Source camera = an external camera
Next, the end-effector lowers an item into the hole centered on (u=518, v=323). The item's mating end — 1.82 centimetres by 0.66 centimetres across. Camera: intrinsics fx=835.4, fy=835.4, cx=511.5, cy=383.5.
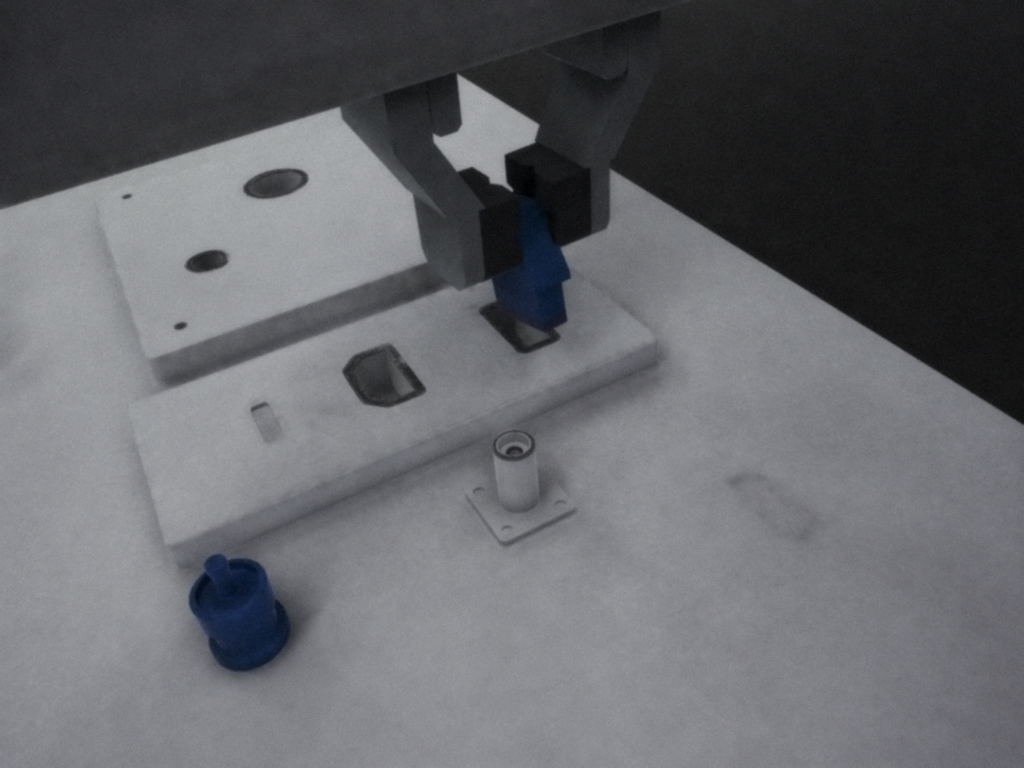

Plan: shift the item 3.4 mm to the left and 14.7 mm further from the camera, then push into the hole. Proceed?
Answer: No. Swing the item's upper end 5 degrees to the right and 9 degrees nearer to the camera, pivoting on its leading end. Roll it 7 degrees clockwise, as seen from its upper end. Then make that move, and guide it straight in.
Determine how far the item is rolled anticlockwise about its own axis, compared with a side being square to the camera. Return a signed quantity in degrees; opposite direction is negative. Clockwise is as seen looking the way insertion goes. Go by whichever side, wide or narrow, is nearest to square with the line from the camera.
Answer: 31
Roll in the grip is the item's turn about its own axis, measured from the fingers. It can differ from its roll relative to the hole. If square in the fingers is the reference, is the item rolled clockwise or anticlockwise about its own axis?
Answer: anticlockwise
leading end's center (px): [532, 316]
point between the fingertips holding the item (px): [518, 254]
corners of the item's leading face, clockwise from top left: [498, 311], [521, 300], [568, 321], [544, 333]
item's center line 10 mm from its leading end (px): [524, 275]
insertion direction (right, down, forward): [0.08, 0.77, 0.64]
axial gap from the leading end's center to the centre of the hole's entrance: 12.0 mm
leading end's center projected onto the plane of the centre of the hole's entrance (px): [535, 357]
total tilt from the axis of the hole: 11 degrees
